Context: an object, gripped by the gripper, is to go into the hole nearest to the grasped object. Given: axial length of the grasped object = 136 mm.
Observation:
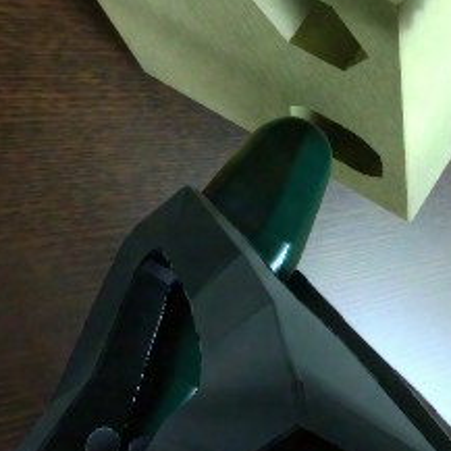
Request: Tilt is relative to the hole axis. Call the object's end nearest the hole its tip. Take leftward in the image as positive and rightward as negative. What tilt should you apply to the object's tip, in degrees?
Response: -5°
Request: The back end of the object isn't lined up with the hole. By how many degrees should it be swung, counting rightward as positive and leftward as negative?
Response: -5°
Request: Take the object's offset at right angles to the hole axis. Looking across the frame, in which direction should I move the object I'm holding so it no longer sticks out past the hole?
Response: To the right.
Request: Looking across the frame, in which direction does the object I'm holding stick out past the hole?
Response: To the left.
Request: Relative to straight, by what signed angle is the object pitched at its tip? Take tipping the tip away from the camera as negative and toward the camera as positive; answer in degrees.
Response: -5°
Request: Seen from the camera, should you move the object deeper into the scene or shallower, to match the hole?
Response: Deeper
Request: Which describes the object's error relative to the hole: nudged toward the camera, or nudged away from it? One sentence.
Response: It's nudged toward the camera.
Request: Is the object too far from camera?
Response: No
